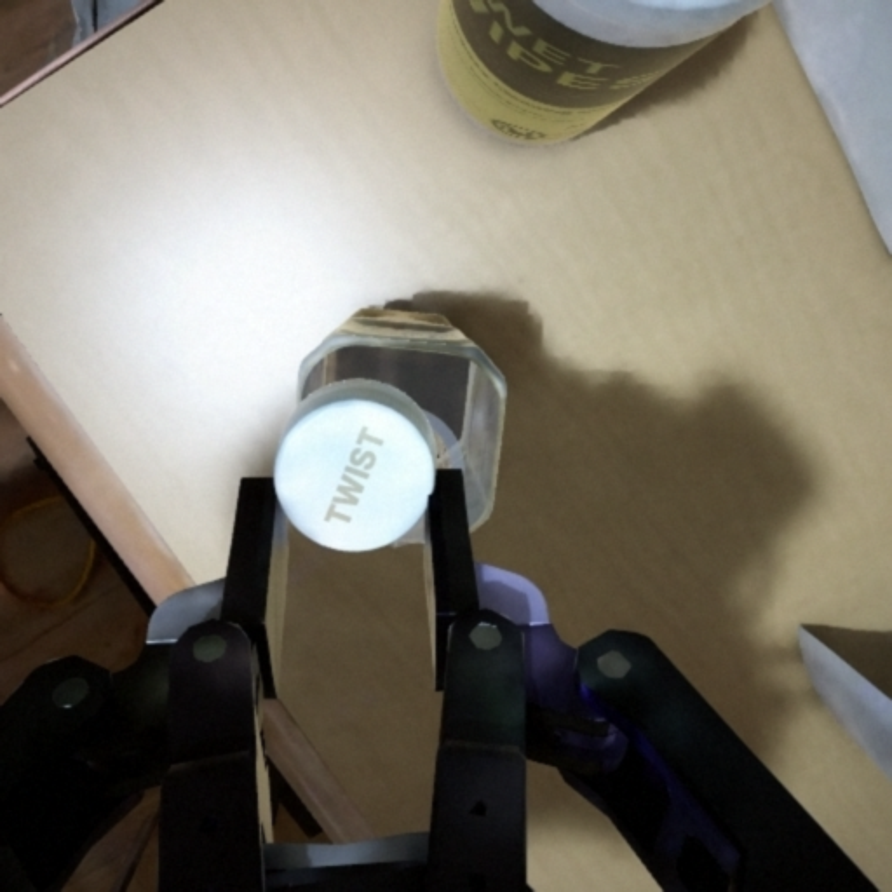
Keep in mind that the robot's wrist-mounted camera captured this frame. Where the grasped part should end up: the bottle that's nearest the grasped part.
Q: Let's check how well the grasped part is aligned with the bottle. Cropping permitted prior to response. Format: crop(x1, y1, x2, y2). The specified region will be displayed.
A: crop(180, 240, 570, 630)
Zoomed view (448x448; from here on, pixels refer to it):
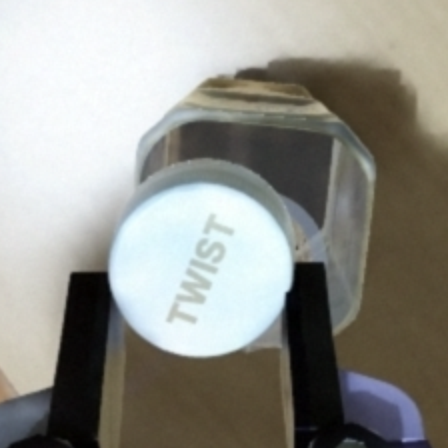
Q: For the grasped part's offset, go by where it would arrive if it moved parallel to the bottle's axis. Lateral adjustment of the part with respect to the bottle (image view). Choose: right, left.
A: Right
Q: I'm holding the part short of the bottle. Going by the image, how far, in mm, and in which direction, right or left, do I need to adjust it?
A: 8 mm, right
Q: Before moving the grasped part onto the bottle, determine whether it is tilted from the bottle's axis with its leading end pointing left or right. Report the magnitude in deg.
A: 0 degrees
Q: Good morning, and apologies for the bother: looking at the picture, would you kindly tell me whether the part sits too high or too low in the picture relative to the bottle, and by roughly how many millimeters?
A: Too high, by 10 mm
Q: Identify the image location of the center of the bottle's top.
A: (250, 286)
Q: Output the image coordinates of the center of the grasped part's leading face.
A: (205, 245)
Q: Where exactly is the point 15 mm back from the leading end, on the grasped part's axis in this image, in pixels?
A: (201, 264)
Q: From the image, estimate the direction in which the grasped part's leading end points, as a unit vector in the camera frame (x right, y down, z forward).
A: [-0.05, -0.20, 0.98]
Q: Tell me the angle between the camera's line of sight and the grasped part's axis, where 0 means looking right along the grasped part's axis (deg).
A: 12 degrees
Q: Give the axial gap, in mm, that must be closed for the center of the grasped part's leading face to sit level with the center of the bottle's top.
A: Hard to tell when looking along the axis: probably 0 to 15 mm. A side view would settle it.
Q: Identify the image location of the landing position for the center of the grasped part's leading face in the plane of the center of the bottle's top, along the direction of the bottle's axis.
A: (207, 234)
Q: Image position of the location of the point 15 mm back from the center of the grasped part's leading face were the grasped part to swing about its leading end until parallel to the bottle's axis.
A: (202, 264)
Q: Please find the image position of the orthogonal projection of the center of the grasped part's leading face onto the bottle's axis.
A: (251, 300)
